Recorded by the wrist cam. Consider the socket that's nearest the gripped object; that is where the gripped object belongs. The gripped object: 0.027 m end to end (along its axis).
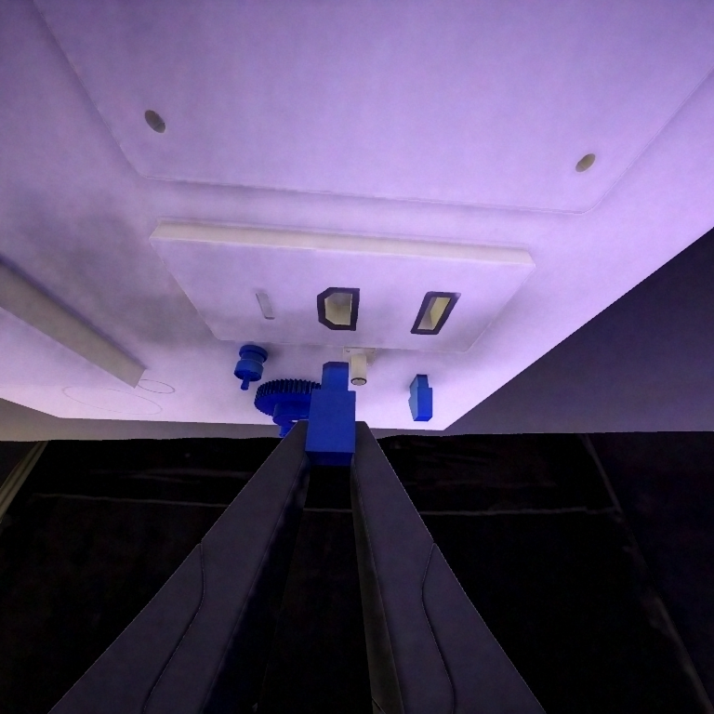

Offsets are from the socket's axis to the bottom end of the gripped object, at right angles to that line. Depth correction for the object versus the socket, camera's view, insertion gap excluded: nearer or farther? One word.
nearer
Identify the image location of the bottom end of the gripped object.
(335,374)
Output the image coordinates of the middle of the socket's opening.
(338,310)
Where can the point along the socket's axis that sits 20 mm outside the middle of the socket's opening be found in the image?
(334,354)
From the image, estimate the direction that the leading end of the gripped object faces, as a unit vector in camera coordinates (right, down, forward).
[0.01, -0.85, 0.53]
